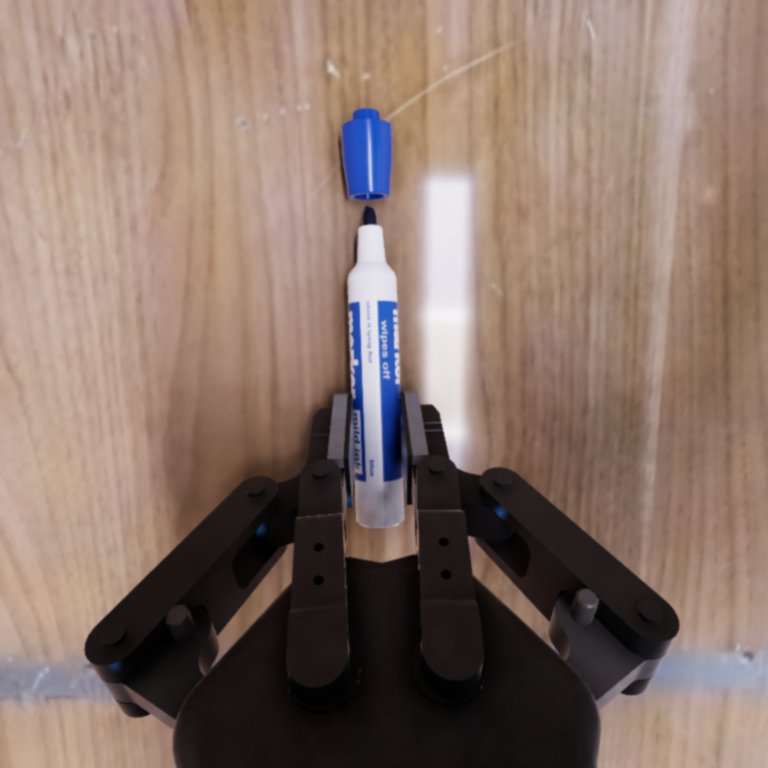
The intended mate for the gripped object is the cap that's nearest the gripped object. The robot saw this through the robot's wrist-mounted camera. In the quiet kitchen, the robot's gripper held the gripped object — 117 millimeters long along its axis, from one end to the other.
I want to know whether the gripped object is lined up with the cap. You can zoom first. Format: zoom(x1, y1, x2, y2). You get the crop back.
zoom(310, 170, 450, 310)
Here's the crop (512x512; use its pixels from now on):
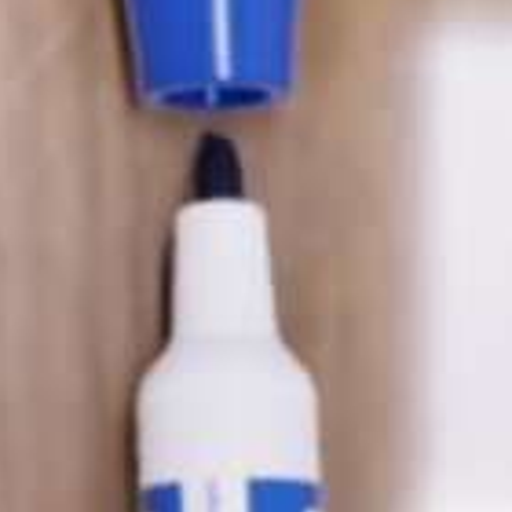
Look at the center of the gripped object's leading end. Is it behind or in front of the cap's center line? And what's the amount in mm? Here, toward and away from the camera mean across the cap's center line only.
1.8 mm behind
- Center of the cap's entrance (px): (215, 97)
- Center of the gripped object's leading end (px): (211, 125)
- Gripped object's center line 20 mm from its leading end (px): (218, 326)
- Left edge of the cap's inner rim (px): (161, 99)
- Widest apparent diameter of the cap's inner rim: 107 px
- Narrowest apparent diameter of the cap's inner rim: 21 px
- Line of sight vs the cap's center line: 79°
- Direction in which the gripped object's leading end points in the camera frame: [-0.03, -1.00, -0.05]
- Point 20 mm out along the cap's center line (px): (223, 305)
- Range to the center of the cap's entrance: 19.7 cm
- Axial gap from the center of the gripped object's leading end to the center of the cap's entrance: 2.3 mm
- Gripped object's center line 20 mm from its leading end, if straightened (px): (218, 330)
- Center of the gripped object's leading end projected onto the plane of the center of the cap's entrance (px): (210, 101)
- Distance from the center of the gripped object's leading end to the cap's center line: 1.9 mm
